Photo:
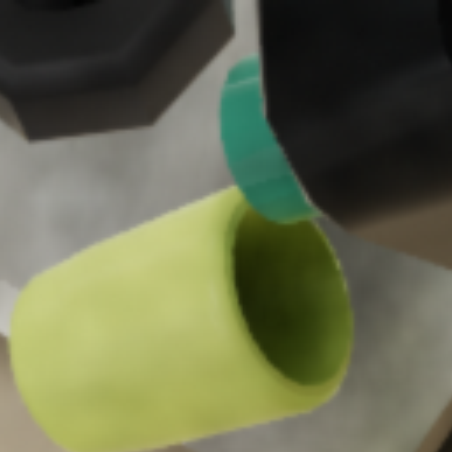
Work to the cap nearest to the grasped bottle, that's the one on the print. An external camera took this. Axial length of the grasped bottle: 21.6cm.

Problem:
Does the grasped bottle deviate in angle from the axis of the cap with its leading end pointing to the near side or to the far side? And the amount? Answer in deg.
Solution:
1.6° to the far side
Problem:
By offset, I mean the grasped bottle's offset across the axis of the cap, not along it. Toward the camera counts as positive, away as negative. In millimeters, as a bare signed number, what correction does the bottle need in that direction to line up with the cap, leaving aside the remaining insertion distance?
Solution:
-0.9
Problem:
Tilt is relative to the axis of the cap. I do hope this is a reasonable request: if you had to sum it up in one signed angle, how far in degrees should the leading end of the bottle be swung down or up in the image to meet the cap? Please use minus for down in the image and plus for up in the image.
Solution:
-3.3°
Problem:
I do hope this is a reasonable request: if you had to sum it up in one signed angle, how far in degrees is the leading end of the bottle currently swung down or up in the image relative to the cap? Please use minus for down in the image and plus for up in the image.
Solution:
+3.3°
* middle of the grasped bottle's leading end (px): (271, 138)
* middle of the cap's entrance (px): (290, 293)
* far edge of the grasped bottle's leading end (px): (318, 124)
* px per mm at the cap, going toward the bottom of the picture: 20.0
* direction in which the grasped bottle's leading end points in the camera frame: [-0.75, 0.14, 0.64]
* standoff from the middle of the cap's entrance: 0.23 cm
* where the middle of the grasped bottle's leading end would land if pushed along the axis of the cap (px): (234, 151)
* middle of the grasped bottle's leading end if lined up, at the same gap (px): (327, 281)
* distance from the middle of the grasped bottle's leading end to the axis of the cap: 0.76 cm
